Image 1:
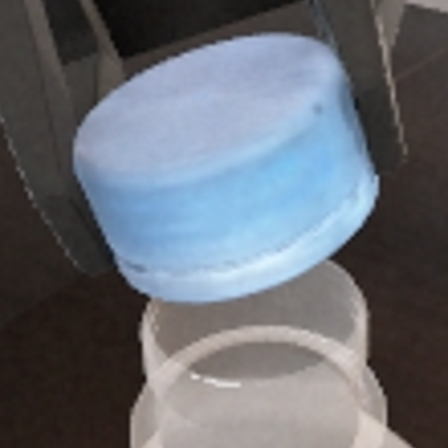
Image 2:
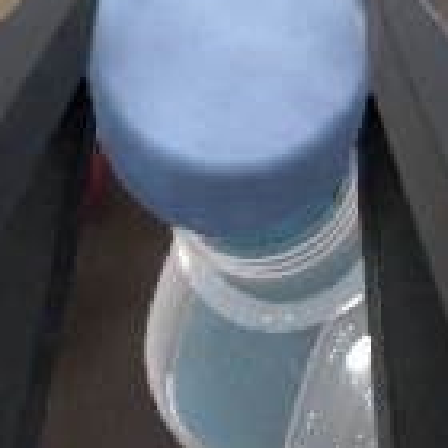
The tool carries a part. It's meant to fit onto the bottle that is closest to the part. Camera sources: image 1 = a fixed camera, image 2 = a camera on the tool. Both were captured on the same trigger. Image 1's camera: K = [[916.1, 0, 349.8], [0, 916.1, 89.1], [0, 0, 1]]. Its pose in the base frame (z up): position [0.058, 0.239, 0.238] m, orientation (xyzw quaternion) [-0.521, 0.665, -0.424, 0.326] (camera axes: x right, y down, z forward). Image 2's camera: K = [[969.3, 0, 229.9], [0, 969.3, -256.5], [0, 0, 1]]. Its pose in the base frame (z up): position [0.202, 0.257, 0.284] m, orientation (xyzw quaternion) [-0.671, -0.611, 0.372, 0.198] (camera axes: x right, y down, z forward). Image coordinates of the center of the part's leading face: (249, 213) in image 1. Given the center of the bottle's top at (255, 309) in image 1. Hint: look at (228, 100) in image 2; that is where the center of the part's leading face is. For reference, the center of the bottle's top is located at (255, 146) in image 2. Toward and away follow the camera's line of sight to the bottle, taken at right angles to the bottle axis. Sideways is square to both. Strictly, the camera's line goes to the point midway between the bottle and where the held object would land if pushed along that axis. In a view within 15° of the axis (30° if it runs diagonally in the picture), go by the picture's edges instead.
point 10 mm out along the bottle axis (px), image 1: (252, 239)
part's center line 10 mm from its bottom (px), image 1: (221, 139)
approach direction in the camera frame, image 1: [-0.01, 0.90, 0.43]
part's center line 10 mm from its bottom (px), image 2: (229, 59)
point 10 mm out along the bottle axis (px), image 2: (235, 108)
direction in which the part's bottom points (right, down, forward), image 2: [-0.01, 0.71, 0.70]
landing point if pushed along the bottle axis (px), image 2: (255, 150)
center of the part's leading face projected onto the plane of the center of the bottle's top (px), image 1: (253, 306)
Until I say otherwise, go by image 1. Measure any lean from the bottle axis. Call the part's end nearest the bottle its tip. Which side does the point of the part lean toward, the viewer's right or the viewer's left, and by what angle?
The viewer's right, 16°
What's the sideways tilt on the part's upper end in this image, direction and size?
Left, 16°
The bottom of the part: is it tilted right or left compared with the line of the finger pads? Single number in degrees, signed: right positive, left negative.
0
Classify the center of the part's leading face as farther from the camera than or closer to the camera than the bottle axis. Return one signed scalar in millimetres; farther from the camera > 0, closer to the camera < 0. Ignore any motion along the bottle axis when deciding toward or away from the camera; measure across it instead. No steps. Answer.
0.6
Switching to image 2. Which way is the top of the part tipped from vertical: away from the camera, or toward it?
toward
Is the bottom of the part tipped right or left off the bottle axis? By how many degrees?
13° left
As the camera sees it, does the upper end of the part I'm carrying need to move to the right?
No
